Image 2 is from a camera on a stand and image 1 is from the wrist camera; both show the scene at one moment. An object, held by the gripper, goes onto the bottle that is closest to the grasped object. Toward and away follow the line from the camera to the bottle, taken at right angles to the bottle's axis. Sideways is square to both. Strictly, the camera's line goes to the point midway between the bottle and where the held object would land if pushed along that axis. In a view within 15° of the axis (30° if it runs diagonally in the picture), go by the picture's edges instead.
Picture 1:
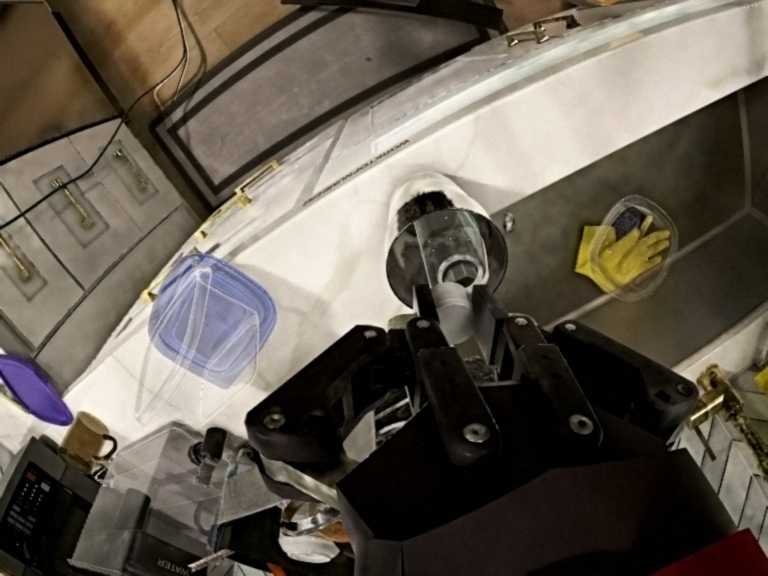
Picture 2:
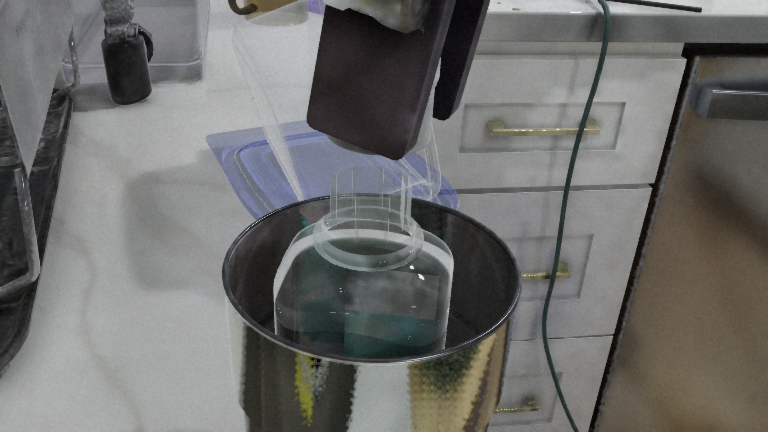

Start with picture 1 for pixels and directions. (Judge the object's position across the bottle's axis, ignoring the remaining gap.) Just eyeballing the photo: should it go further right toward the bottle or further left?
It should go further right.

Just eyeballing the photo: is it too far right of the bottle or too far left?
It's too far left.

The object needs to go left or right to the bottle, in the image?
Right

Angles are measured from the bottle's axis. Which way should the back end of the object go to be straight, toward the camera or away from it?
Away from the camera, by 1.6°.
